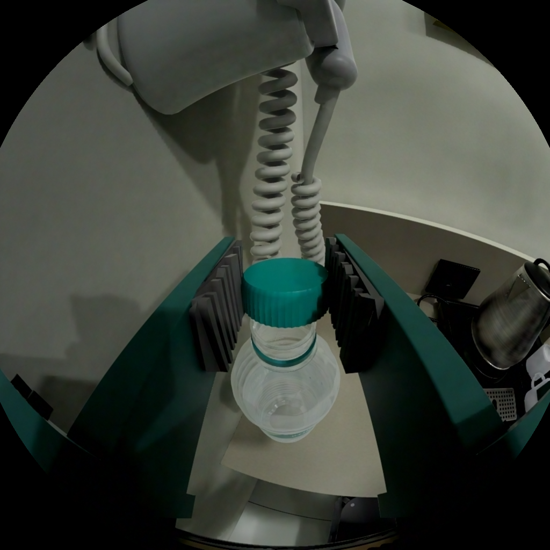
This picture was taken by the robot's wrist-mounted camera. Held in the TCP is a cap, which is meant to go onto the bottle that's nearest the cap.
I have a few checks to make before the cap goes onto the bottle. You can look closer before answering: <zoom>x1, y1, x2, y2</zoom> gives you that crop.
<zoom>190, 230, 350, 390</zoom>
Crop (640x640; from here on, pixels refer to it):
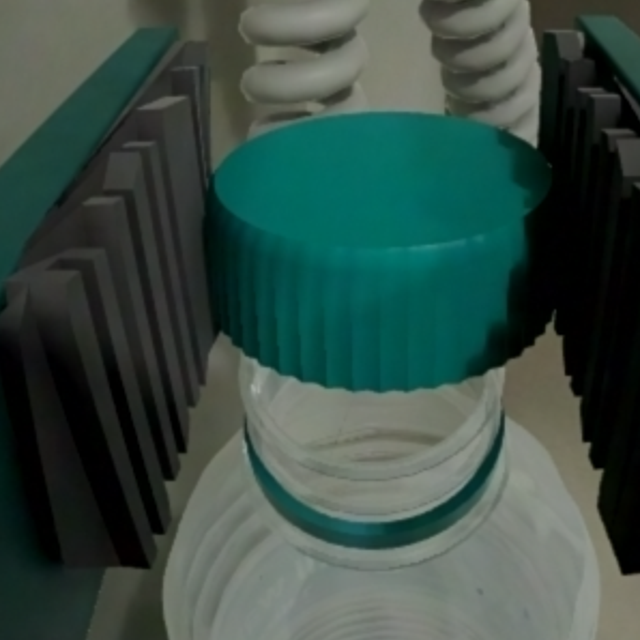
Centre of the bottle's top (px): [371, 358]
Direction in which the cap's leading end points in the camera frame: [0.04, 0.91, 0.41]
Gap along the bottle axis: 12 mm
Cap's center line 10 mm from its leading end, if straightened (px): [382, 208]
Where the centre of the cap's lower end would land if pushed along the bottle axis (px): [386, 361]

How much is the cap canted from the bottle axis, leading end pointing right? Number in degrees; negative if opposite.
-0.9

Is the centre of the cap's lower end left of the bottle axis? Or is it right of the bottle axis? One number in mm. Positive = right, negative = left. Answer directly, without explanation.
+2

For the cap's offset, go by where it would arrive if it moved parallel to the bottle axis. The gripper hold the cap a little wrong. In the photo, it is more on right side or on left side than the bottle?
Right side

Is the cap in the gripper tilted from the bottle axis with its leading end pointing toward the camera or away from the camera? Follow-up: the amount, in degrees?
Toward, 17.5°
